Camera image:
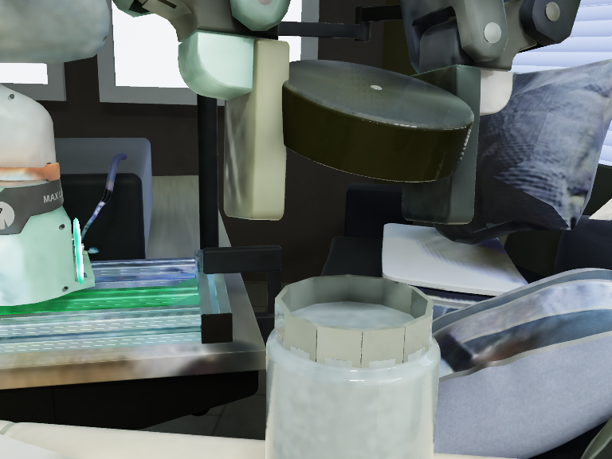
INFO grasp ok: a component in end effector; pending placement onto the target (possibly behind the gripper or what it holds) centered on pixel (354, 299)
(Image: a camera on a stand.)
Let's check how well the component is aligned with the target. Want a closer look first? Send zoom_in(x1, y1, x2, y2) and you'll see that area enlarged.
zoom_in(200, 30, 540, 370)
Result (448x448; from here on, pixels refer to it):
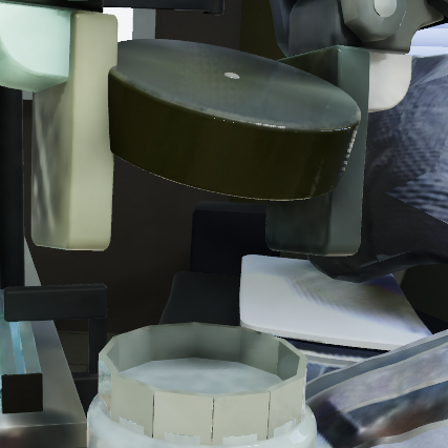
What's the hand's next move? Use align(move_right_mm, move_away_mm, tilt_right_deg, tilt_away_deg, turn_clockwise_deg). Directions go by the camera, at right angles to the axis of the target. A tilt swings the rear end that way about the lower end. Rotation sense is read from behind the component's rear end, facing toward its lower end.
align(-0.3, 0.7, -11, 11, 0)
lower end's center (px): [214, 146]
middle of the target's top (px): [203, 355]
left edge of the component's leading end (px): [88, 118]
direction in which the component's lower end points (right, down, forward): [-0.19, 0.87, 0.45]
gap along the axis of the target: 38.5 mm
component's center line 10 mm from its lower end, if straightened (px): [217, 86]
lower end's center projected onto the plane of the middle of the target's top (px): [205, 357]
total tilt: 16°
